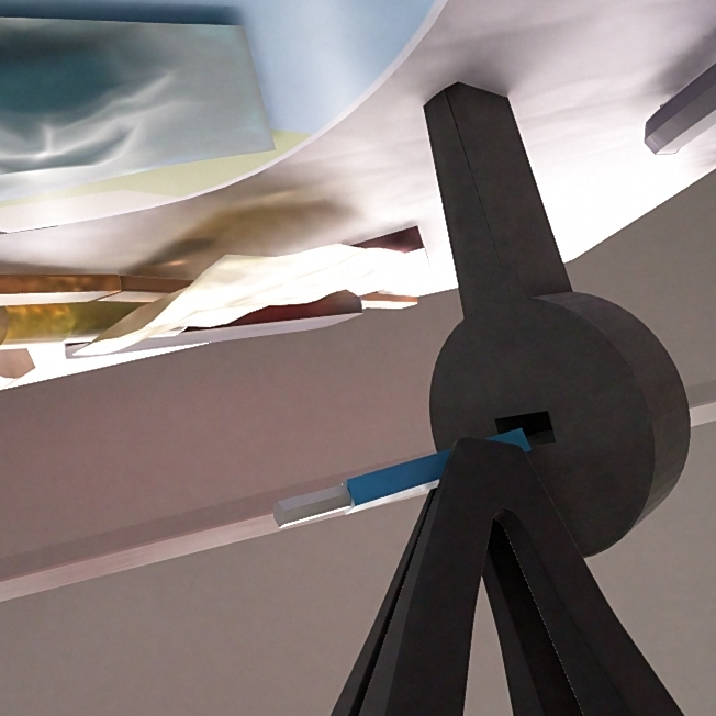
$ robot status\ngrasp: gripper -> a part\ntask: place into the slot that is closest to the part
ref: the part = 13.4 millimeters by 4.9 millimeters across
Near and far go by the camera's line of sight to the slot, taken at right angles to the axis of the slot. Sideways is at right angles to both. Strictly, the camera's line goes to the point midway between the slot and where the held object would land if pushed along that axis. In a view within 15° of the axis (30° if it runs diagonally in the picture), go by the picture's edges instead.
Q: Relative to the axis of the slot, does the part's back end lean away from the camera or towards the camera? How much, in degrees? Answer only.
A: 11° away

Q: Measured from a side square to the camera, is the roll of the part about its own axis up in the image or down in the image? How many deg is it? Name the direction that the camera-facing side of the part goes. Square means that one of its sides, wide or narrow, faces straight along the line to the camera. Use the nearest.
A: 9° up

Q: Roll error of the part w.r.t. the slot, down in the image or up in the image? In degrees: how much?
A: 17° up

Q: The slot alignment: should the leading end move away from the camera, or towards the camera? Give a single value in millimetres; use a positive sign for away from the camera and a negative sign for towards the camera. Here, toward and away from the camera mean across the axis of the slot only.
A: 3.0

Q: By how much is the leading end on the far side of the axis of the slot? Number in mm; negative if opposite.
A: -3.0

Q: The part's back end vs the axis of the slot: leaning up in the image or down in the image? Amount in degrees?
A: 6° up

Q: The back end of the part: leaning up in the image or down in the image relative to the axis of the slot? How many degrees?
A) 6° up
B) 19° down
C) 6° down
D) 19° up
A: A
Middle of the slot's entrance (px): [524, 430]
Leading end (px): [513, 447]
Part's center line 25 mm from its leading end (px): [416, 476]
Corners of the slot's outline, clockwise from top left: [494, 419], [548, 410], [556, 442], [501, 448]
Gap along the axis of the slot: 9.9 mm
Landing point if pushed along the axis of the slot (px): [538, 436]
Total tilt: 12°
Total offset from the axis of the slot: 4.0 mm
